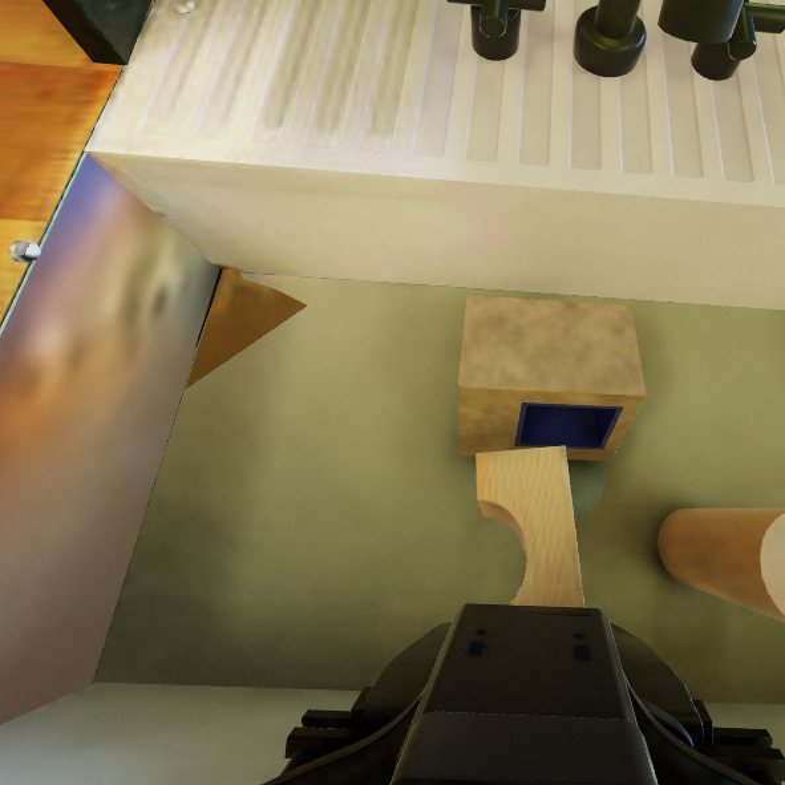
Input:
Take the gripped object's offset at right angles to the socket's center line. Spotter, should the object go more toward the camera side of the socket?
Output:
No

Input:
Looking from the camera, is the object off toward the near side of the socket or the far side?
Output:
Near side

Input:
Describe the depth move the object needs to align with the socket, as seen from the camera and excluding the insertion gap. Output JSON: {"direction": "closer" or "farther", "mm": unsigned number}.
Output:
{"direction": "farther", "mm": 5.0}

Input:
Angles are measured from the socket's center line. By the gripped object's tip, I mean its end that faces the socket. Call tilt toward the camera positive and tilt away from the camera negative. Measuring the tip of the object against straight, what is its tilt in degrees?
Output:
+8°

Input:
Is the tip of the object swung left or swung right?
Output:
It's swung left.

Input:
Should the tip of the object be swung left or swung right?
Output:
It should be swung right.

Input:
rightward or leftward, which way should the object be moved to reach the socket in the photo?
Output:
rightward

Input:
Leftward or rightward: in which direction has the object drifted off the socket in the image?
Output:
Leftward
